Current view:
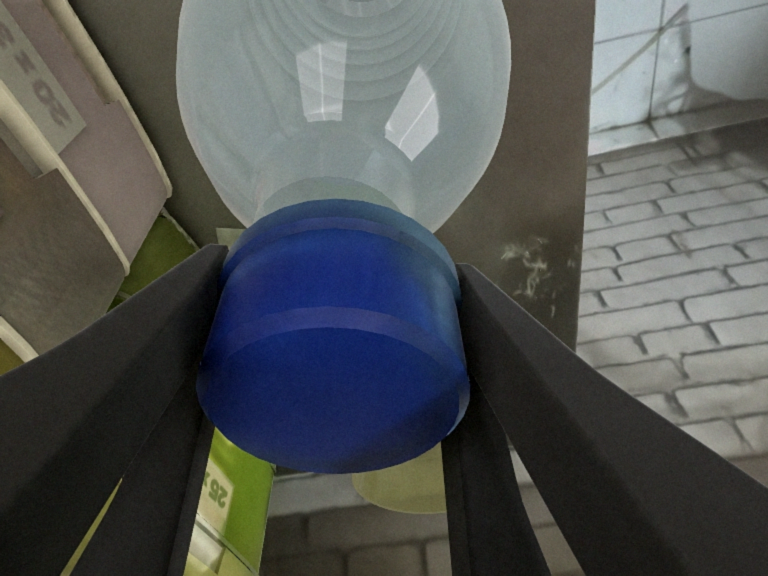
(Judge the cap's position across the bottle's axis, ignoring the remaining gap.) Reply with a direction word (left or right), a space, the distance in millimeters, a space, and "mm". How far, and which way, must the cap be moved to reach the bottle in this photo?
left 2.0 mm

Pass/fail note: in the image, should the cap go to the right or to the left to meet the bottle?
To the left

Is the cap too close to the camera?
No.
